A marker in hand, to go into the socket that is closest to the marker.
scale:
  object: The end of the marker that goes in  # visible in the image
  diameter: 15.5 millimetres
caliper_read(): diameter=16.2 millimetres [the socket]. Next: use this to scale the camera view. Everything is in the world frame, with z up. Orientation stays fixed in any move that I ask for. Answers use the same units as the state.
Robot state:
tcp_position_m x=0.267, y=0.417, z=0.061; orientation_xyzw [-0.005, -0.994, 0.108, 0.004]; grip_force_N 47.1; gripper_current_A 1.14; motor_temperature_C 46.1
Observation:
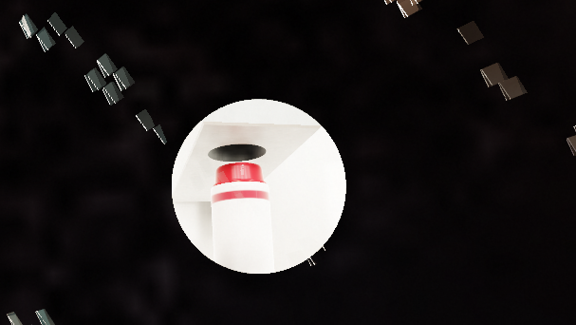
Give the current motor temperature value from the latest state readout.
46.1 C
